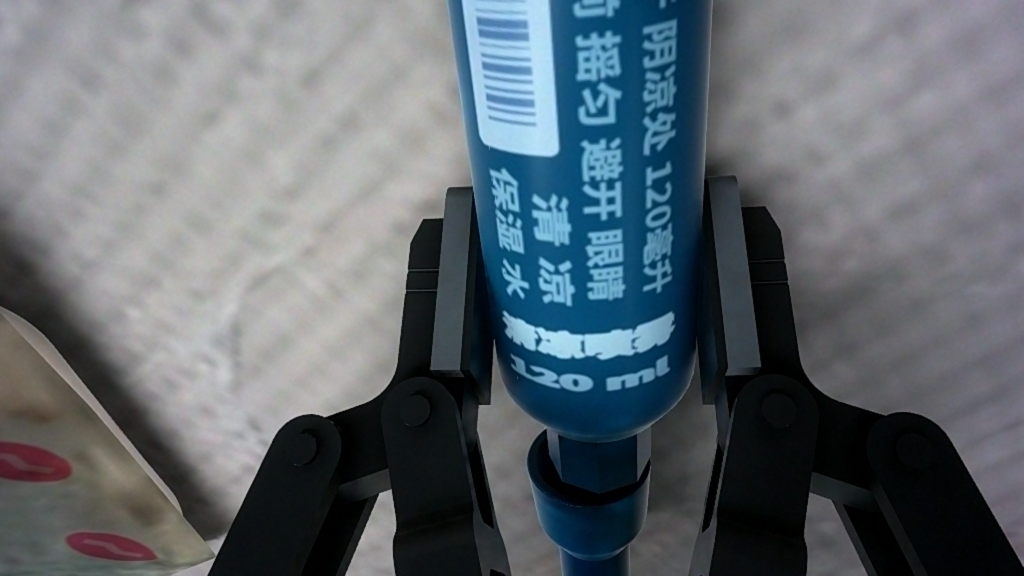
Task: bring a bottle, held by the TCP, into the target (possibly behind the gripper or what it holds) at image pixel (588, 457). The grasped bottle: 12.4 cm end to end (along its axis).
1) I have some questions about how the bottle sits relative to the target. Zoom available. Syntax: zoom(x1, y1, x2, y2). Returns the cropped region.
zoom(390, 120, 840, 570)
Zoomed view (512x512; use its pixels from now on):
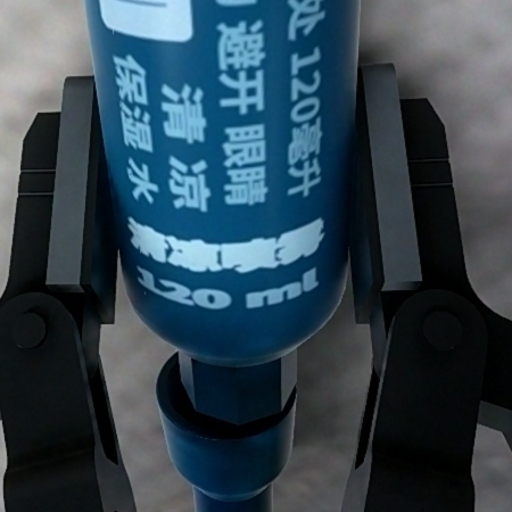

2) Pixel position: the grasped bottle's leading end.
(238, 380)

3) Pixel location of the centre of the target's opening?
(225, 383)

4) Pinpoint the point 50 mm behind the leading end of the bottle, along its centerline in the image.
(228, 162)

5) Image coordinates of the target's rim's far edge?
(223, 341)

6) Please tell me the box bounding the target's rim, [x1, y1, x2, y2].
[167, 342, 285, 430]

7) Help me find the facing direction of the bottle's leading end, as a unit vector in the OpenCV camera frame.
[0.10, 0.83, 0.54]

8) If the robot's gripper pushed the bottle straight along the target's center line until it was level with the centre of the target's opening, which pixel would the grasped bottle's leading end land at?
(239, 391)

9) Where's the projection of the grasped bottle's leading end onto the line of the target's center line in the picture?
(224, 372)

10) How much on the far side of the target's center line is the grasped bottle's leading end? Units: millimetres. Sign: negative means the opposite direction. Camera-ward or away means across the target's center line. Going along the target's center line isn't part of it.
-2

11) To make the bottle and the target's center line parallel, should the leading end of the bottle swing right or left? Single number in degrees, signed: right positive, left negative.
0

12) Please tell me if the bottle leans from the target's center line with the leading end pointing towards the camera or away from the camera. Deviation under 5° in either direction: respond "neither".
neither

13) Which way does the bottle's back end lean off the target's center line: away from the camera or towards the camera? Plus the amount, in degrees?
0°

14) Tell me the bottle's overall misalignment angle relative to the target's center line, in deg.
0°
